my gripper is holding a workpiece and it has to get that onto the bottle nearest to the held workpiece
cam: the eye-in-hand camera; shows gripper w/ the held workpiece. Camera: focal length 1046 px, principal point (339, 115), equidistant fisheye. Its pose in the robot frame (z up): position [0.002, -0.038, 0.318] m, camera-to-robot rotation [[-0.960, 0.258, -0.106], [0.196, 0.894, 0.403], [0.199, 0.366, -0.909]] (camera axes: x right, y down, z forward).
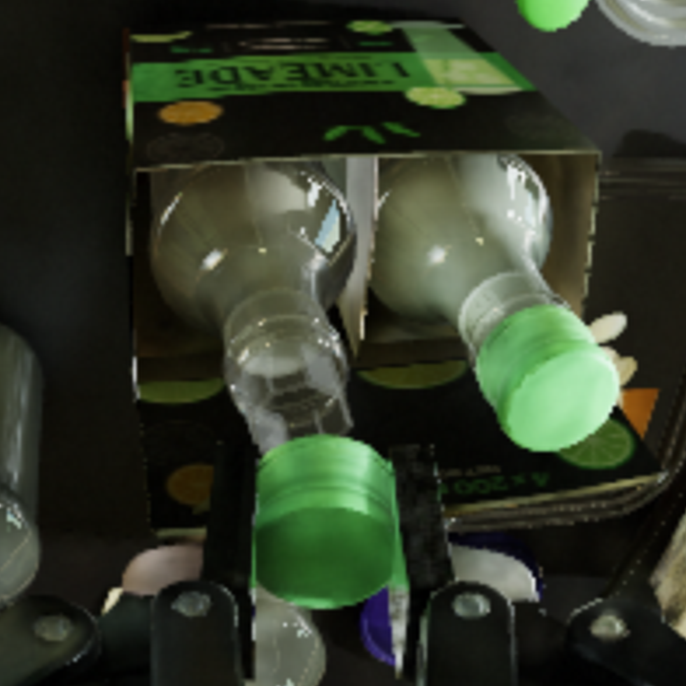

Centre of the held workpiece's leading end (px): (321, 488)
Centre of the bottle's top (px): (300, 423)
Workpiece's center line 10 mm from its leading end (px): (323, 528)
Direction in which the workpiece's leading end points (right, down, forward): [-0.04, -0.39, 0.92]
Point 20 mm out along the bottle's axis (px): (320, 494)
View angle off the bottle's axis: 39.6°
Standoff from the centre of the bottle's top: 19 mm
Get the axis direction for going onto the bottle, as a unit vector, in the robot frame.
[0.00, 0.00, -1.00]
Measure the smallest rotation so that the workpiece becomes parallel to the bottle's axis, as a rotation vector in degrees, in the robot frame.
[-1, -9, 0]
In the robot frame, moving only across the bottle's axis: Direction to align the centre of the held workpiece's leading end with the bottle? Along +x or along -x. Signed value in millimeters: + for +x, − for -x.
0
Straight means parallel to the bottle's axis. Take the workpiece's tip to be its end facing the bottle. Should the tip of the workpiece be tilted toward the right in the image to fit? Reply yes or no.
no
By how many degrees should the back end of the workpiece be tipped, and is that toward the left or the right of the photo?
9.2°, toward the right.
